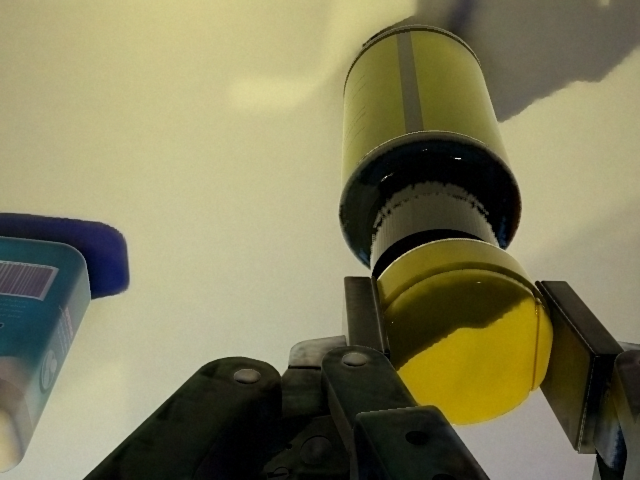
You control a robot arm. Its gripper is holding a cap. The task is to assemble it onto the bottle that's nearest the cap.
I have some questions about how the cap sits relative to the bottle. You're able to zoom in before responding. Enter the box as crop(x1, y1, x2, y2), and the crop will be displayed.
crop(300, 160, 560, 420)
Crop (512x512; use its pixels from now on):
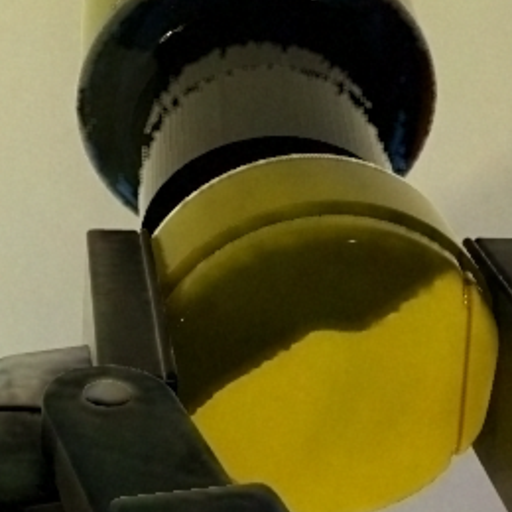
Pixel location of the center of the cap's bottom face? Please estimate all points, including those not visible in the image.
(296, 302)
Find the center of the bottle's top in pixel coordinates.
(270, 240)
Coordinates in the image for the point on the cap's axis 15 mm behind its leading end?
(320, 377)
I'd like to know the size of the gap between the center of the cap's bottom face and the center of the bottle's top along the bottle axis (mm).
9.9 mm
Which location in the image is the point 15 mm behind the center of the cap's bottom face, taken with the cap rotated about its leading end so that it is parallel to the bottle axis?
(309, 396)
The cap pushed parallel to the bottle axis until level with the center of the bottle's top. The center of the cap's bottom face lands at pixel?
(288, 248)
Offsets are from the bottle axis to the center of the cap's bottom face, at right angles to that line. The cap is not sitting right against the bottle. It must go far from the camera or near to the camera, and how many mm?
Near to the camera, by 1.6 mm.
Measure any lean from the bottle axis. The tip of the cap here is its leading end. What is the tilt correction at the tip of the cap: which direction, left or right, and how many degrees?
Right, 6°
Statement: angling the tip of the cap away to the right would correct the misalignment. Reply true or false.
true
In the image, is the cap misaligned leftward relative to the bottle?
No
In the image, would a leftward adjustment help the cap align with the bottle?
Yes
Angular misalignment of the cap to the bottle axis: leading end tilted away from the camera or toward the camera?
Away
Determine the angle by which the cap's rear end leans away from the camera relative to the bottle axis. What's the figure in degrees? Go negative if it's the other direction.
-10
